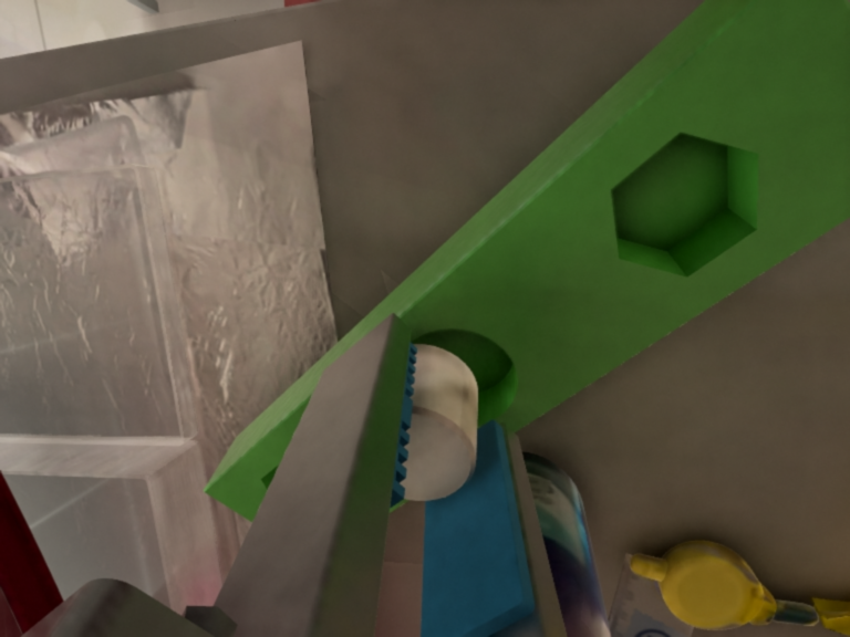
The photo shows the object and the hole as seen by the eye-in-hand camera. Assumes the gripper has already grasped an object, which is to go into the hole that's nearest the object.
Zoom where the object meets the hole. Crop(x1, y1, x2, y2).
crop(260, 240, 610, 590)
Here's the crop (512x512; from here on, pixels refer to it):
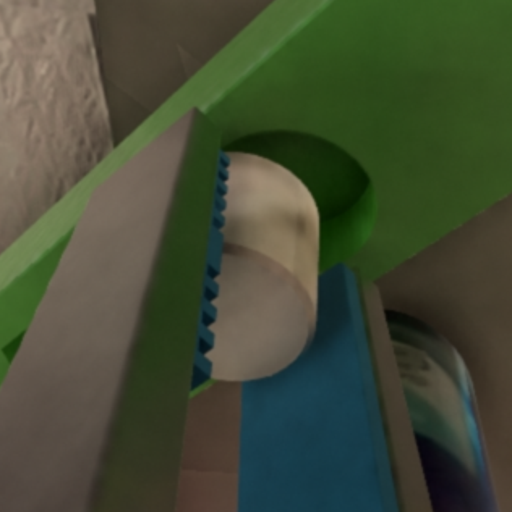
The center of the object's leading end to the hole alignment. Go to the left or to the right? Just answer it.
Right
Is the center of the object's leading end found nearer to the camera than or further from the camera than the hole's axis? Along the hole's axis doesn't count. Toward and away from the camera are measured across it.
Further
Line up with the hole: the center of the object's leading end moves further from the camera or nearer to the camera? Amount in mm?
Nearer, 1.5 mm
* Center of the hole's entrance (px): [286, 206]
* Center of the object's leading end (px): [239, 219]
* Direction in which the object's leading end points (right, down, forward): [0.11, -0.50, 0.86]
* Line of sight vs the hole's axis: 37°
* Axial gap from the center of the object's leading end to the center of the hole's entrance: 3.4 mm
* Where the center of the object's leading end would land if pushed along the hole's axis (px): [241, 206]
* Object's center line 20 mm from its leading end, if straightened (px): [224, 305]
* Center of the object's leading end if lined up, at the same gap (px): [285, 218]
